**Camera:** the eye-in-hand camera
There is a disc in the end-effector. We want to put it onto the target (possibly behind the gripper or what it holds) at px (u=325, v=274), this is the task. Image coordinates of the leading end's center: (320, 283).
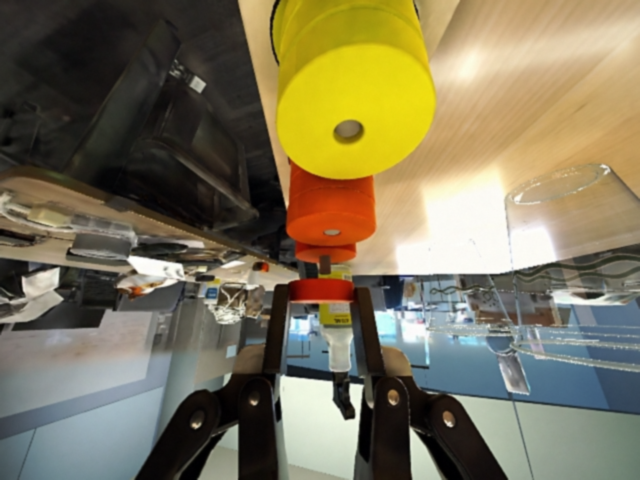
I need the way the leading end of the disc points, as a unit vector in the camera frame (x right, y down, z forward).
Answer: [0.00, -0.94, 0.33]
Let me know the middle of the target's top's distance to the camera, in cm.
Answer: 12.3 cm
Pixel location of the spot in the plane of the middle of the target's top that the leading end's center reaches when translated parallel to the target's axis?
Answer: (320, 273)
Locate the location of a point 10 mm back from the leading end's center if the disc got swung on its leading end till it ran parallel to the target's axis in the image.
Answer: (320, 301)
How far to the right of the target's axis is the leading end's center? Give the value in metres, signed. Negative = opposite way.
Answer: -0.0026
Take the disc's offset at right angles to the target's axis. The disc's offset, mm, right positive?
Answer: -2.6 mm
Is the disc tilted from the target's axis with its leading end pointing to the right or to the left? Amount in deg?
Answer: 0.3° right
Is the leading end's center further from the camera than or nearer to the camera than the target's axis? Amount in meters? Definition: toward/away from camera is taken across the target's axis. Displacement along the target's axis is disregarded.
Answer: Can't tell exactly from this view: somewhere between 0.0050 m nearer and 0.0100 m further. I'd look again from closer, or from another side.
